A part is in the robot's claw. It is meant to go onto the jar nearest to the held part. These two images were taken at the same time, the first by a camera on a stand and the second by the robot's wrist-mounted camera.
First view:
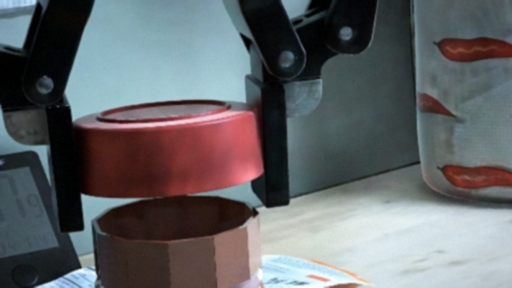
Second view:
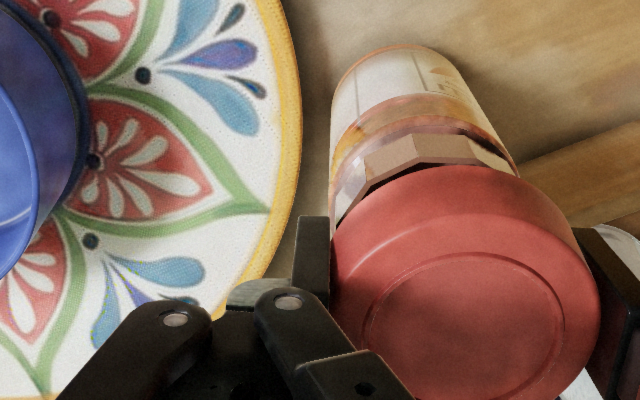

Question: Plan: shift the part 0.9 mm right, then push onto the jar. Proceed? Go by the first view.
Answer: Not yet. Tilt the part's tail end 5° towards the camera, pivoting on its leading end. Then make that move, and slide it straight on.
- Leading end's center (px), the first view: (169, 178)
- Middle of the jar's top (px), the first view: (175, 216)
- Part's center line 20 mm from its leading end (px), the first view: (163, 111)
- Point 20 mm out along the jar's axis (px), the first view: (170, 151)
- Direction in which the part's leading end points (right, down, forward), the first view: [0.08, 0.99, 0.15]
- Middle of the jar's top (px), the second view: (437, 253)
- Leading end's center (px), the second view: (448, 279)
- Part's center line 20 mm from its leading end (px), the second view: (463, 337)
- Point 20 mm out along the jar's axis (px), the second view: (450, 297)
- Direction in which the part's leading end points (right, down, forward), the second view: [0.01, -0.48, 0.88]
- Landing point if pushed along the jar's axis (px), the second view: (440, 254)
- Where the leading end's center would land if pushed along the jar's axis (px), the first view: (172, 216)
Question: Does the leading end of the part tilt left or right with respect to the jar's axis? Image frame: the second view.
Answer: Right
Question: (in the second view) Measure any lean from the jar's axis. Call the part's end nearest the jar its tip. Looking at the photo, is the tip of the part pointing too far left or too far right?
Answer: It's pointing too far right.
